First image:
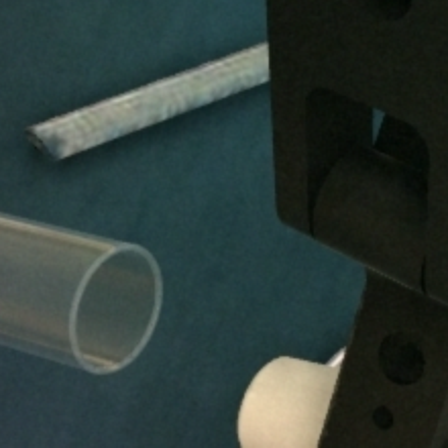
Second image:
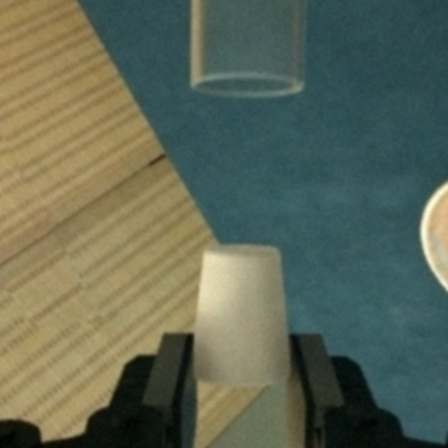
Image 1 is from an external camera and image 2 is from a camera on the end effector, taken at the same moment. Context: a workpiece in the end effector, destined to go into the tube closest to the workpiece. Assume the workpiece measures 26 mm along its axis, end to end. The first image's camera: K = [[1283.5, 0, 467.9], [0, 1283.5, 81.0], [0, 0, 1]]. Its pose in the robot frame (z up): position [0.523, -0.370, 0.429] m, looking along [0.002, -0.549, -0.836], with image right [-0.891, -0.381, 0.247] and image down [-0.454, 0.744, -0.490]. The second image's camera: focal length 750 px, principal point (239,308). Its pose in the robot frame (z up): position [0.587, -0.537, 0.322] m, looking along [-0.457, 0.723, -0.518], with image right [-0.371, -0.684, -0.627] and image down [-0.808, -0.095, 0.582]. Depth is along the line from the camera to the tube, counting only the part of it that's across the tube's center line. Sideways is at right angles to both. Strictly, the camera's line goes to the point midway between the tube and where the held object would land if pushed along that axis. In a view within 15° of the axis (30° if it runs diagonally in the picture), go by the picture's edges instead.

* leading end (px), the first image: (266,404)
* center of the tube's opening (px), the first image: (120,309)
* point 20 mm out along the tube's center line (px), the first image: (220,336)
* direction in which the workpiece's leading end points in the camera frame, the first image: [-0.88, -0.20, 0.43]
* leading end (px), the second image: (242,248)
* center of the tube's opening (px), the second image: (247,88)
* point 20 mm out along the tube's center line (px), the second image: (246,197)
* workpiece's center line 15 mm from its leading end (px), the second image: (241,321)
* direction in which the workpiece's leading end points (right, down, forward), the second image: [0.01, -0.98, -0.19]
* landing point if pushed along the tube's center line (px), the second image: (244,95)
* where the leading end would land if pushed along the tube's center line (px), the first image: (113,360)
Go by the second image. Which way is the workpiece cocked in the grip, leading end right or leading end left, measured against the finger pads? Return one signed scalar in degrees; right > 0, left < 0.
0
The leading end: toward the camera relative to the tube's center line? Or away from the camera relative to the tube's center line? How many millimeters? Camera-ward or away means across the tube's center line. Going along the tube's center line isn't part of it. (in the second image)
8.2 mm away
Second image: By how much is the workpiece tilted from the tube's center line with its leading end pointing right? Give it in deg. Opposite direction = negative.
0
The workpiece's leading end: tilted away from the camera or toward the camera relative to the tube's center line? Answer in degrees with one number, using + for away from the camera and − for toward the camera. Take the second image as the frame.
-4
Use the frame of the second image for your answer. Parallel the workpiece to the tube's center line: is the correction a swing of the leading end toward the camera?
no
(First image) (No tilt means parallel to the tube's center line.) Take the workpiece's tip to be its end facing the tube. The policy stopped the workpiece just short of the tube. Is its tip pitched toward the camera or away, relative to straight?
Its tip is pitched toward the camera.
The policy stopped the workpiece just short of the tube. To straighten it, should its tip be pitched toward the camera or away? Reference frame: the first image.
Its tip should be pitched away from the camera.
